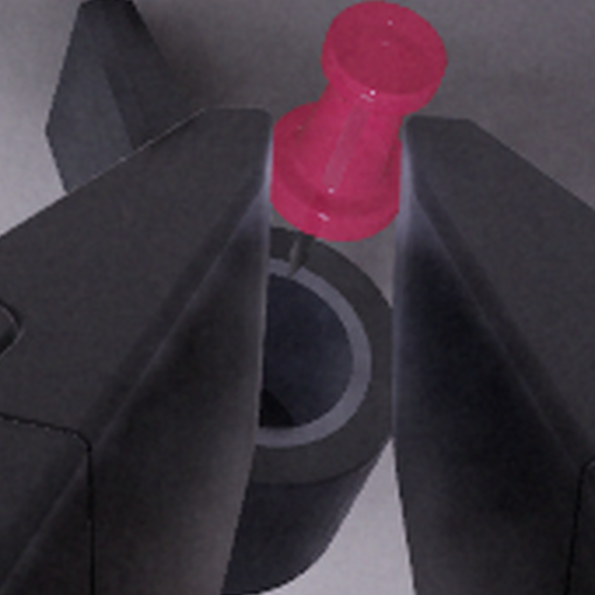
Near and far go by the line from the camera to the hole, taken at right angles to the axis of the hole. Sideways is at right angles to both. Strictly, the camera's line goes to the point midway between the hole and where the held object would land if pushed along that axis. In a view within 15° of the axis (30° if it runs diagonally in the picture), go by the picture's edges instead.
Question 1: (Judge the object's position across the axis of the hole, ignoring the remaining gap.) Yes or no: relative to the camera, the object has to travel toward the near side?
No
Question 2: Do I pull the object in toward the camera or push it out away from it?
Push it out away from the camera, 5 mm.
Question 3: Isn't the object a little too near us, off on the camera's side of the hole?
Yes
